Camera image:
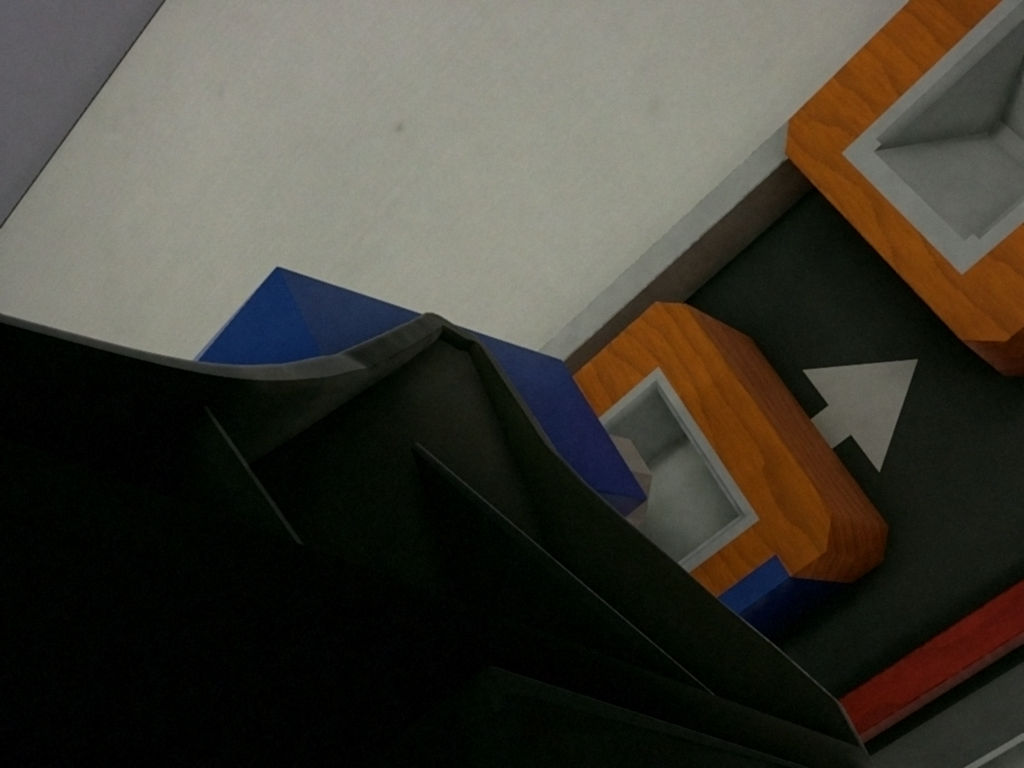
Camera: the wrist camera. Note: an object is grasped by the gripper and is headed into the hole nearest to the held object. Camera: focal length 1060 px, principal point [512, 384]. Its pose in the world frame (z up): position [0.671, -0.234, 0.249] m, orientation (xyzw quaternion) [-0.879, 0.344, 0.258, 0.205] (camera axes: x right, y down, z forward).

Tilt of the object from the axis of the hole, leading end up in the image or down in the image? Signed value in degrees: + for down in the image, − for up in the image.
-1
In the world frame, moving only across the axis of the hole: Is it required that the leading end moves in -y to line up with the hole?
No
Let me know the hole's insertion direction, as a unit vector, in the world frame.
[0.00, 0.00, -1.00]
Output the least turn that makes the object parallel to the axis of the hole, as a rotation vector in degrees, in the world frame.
[-2, 0, 0]
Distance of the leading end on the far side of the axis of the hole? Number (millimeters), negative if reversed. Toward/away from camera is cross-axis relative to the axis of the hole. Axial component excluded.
-2.4
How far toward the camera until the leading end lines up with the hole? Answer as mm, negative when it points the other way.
-2.4
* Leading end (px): [603, 489]
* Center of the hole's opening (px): [635, 497]
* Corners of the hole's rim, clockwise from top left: [542, 480], [655, 383], [742, 516], [615, 613]
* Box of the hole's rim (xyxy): [542, 383, 742, 613]
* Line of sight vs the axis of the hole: 31 degrees
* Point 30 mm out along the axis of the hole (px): [551, 480]
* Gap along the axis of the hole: 16.5 mm
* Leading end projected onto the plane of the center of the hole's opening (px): [646, 498]
